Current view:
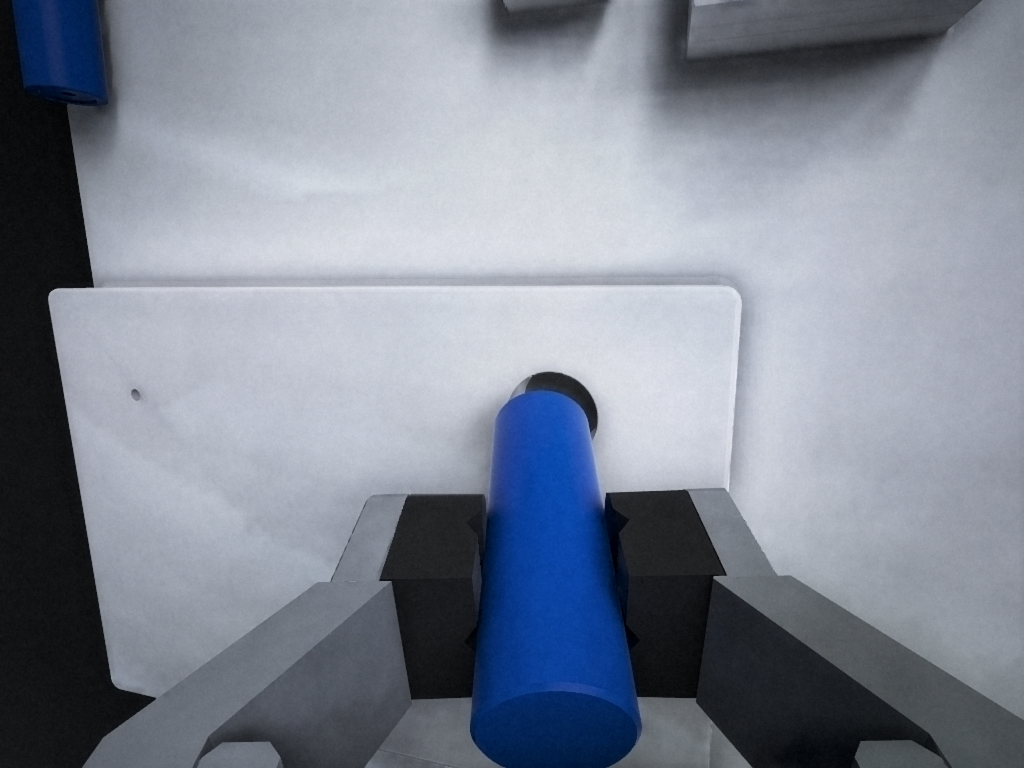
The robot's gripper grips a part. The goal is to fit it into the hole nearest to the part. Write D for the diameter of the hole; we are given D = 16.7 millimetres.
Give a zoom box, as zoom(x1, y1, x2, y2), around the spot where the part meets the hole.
zoom(120, 288, 600, 768)
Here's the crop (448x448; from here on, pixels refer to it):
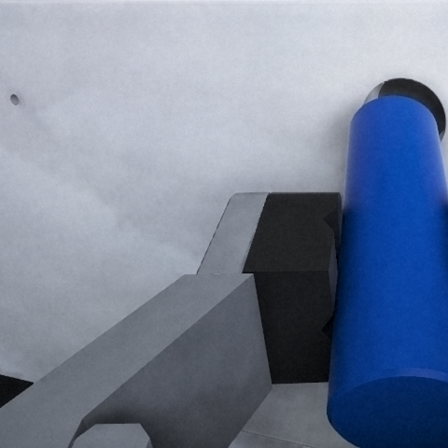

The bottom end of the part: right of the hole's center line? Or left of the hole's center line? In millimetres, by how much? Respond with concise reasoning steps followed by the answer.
Leading end at (393, 131), hole at (402, 121)
Gap along the axis ≈ 7.9 mm
Pushed straight in, it lands at (401, 121)
Its miss has a component of 0.7 px left
Scale that way ≈ 5.03 px/mm
Offset = 0.7 / 5.03 = 0.1 mm
=> Left, 0.1 mm

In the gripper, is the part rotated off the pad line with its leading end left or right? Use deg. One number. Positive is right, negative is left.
0

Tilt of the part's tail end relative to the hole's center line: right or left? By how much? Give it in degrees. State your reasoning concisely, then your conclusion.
Leading end at (393, 131)
30 mm back along its center line: (399, 265)
If it were straight, that would be at (343, 194)
The difference has a component of 51.8 px right
At about 7.58 px/mm, that's 51.8 / 7.58 = 6.8 mm
Its tail end leans asin(6.8 / 30) = 13° that way, so its leading end points left
=> Right, 13°

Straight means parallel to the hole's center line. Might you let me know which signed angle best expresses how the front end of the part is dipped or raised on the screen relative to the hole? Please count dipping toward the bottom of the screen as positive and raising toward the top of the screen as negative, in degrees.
-20°

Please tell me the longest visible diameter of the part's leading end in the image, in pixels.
88 px

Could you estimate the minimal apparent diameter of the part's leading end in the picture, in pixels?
72 px

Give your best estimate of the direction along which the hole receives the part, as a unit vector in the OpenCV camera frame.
[0.26, -0.19, 0.95]

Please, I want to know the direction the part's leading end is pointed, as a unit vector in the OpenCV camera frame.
[0.02, -0.51, 0.86]
